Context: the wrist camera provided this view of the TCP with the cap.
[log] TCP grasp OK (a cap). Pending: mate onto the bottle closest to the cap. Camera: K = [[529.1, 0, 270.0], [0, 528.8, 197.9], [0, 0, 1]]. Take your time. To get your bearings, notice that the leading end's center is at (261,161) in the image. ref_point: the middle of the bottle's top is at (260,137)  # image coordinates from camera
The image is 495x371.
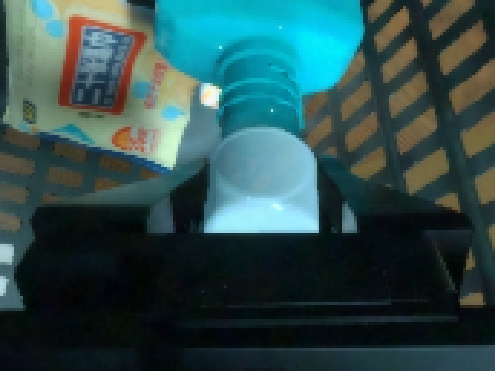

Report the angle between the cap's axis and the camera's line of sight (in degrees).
45°
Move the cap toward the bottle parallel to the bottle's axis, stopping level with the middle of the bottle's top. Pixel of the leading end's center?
(261,142)
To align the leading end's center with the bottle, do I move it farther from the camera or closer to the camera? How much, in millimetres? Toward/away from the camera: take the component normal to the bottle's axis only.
closer, 2 mm
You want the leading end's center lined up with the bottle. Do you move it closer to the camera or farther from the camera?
closer
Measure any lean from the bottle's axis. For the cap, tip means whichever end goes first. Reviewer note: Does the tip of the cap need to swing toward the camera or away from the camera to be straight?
The tip needs to swing 12° toward the camera.
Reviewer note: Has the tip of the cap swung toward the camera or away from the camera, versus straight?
The tip has swung 12° away from the camera.
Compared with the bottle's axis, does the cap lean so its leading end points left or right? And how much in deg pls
right, 1°
